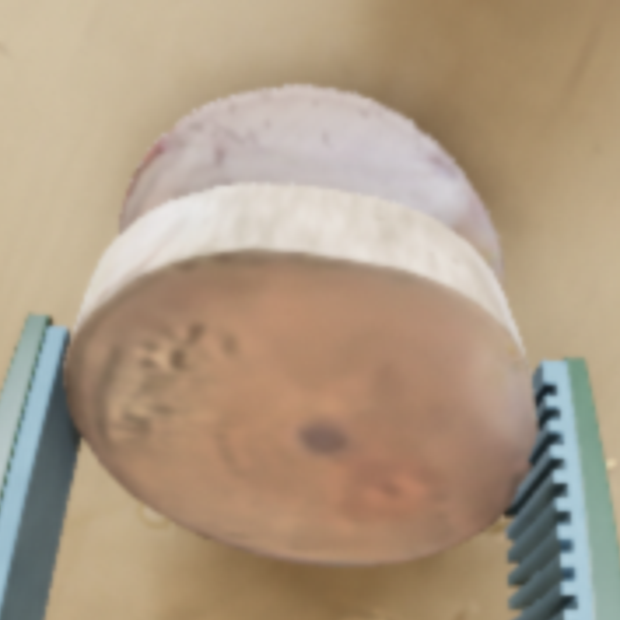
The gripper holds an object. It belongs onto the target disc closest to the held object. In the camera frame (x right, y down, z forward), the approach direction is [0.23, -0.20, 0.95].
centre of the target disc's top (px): (300, 281)
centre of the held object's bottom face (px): (302, 363)
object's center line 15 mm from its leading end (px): (295, 424)
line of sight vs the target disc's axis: 19 degrees
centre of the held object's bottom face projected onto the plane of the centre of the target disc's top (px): (314, 339)

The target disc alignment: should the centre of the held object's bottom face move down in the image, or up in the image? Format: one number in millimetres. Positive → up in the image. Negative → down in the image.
10.6

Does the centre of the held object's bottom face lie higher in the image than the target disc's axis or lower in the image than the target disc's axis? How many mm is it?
lower, 10.6 mm

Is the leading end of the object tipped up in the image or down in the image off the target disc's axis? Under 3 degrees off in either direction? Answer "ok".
up

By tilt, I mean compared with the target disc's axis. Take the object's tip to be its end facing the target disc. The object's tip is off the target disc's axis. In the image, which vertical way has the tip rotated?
Up

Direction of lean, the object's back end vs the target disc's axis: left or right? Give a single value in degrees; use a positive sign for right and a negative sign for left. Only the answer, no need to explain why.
7

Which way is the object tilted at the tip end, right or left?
Left
